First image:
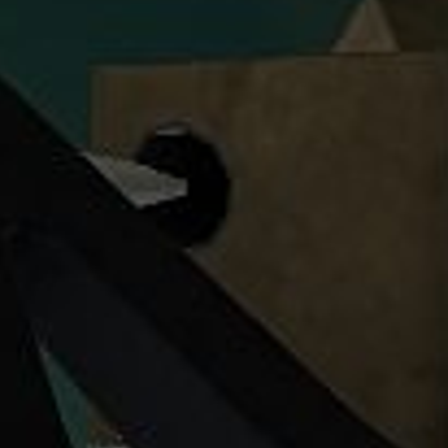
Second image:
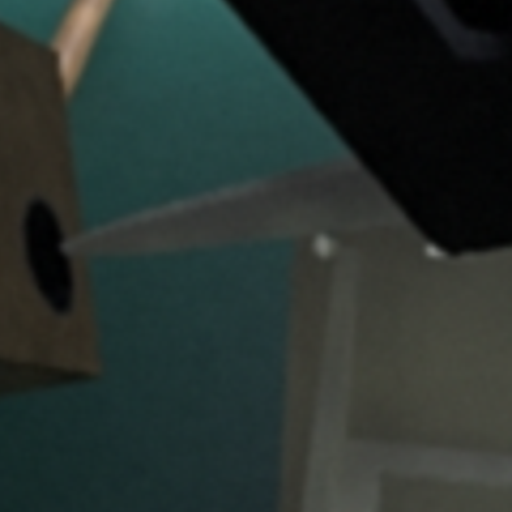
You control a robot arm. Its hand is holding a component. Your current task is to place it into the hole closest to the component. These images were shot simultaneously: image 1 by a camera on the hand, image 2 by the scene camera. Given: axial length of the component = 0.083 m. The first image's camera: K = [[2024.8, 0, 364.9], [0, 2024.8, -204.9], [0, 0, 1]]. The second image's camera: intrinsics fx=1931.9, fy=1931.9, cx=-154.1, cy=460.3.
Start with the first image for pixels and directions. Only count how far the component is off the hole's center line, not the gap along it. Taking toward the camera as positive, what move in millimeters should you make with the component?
-1.6 mm
